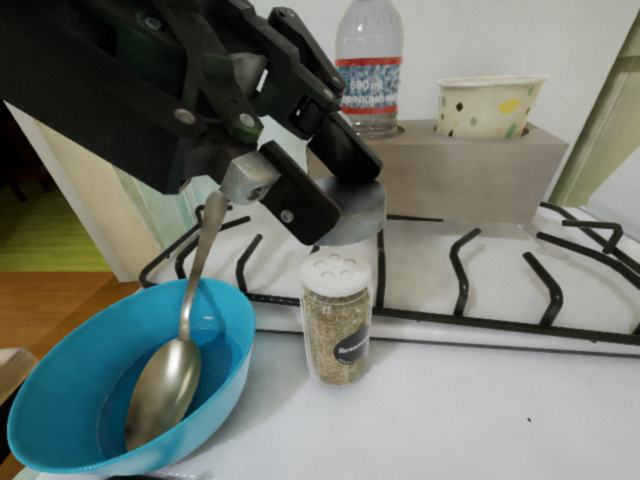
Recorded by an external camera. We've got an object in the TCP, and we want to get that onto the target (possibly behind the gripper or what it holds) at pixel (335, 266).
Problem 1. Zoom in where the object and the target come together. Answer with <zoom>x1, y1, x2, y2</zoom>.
<zoom>230, 190, 400, 360</zoom>
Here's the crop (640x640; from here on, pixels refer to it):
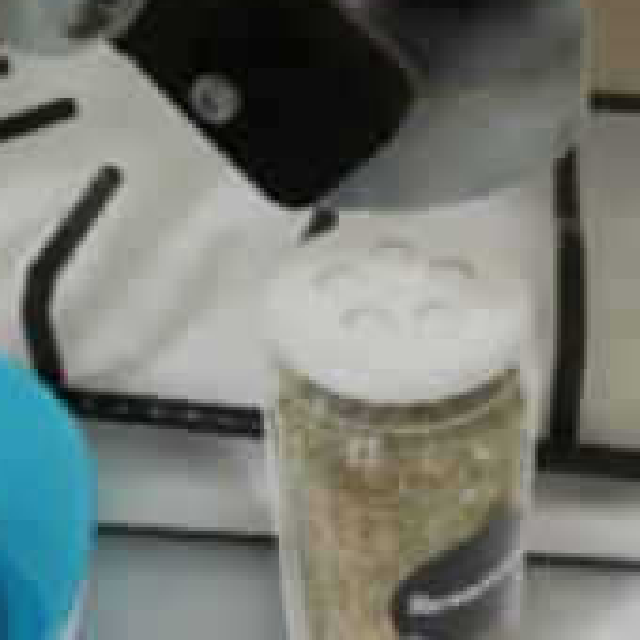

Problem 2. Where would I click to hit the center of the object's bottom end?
[407, 110]

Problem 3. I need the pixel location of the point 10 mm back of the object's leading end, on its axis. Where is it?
[400, 41]

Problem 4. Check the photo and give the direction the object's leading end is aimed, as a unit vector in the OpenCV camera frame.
[0.13, 0.81, 0.57]

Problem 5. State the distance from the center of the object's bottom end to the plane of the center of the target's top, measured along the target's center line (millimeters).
29.3 mm

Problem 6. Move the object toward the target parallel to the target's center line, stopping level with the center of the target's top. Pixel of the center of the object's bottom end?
[408, 289]

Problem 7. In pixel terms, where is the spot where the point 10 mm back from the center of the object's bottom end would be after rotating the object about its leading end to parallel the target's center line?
[407, 39]

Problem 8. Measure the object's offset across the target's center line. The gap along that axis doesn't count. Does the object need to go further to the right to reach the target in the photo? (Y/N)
N

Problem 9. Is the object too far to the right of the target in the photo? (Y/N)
Y

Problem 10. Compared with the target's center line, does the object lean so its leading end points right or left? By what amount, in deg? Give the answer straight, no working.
right, 5 degrees

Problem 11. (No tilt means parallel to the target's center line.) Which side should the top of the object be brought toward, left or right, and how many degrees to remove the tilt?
Right, 5°

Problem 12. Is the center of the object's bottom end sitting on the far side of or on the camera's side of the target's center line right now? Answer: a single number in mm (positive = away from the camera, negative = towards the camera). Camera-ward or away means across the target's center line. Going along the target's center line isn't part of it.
-0.3

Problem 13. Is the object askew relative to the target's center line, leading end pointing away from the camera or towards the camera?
away

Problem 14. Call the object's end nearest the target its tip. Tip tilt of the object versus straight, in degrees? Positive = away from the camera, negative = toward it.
+3°
